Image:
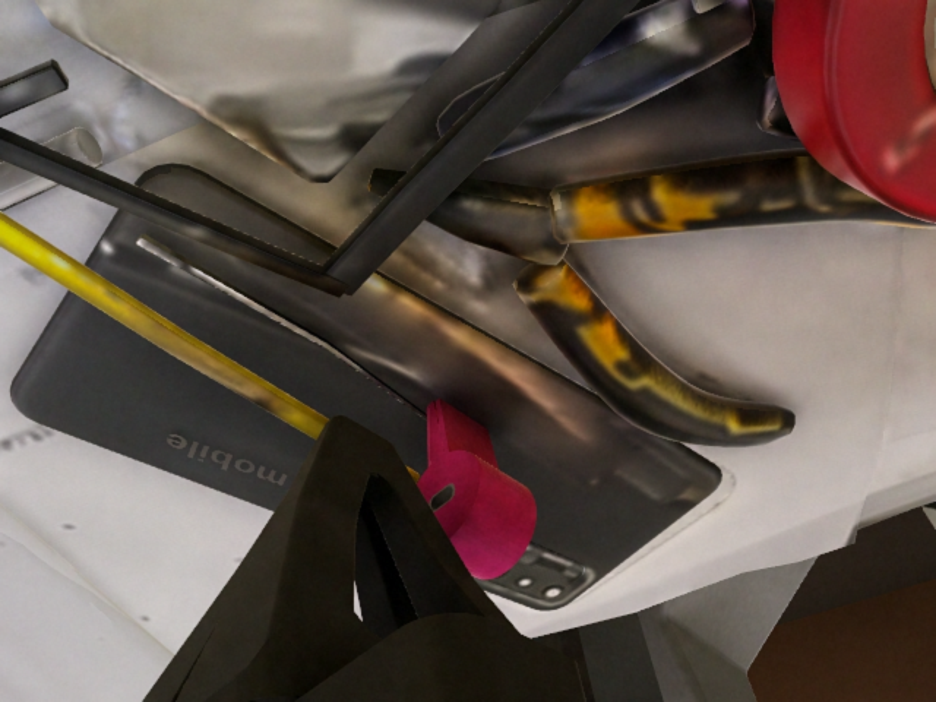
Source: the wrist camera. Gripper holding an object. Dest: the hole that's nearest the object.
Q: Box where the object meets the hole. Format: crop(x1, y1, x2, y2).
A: crop(350, 410, 500, 560)
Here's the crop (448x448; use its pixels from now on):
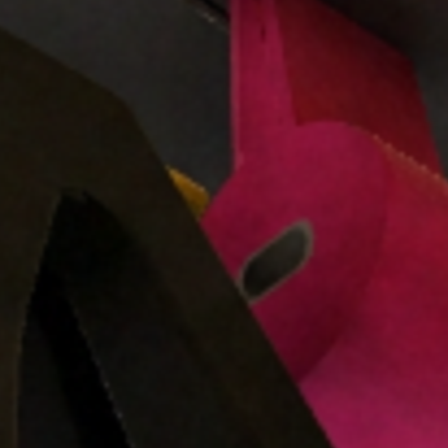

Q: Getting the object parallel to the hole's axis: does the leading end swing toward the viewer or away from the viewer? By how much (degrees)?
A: Away, 3°

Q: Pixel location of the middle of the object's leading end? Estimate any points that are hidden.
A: [186, 218]

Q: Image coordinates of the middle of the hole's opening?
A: [274, 263]

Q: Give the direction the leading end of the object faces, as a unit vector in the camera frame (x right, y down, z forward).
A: [0.71, 0.53, 0.47]

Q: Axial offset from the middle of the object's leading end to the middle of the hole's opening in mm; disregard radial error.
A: 8.2 mm

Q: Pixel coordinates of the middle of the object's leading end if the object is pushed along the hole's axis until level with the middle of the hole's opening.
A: [271, 267]
